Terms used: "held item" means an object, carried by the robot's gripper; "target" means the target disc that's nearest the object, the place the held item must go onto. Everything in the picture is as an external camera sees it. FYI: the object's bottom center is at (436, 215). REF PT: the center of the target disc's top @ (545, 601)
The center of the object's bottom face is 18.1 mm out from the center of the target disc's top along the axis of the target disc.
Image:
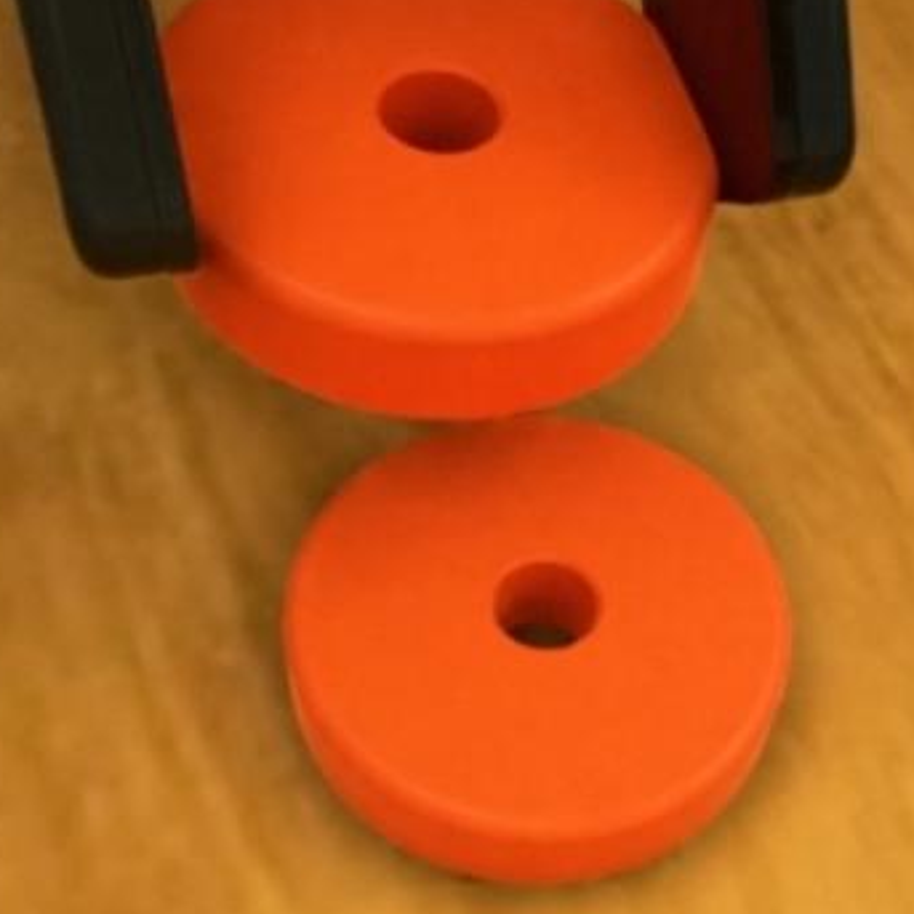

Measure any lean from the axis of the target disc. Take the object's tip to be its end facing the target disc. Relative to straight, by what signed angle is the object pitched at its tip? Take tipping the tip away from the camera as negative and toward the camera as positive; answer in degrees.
-2°
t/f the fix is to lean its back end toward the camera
false
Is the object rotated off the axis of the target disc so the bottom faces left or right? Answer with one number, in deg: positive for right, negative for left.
-1
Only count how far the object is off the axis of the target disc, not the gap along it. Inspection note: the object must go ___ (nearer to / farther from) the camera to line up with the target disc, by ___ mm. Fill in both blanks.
Nearer to, 20.0 mm
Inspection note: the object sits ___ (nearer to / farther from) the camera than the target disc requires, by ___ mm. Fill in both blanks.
Farther from, 20.0 mm
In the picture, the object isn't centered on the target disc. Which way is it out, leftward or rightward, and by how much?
Leftward, 9.1 mm
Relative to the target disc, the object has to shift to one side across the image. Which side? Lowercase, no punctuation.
right
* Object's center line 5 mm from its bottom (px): (438, 161)
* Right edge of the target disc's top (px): (794, 614)
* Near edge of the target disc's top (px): (540, 835)
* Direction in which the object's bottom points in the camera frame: [-0.18, 0.51, 0.84]
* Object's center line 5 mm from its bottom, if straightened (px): (436, 159)
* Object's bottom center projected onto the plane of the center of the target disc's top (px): (436, 388)
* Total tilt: 2°
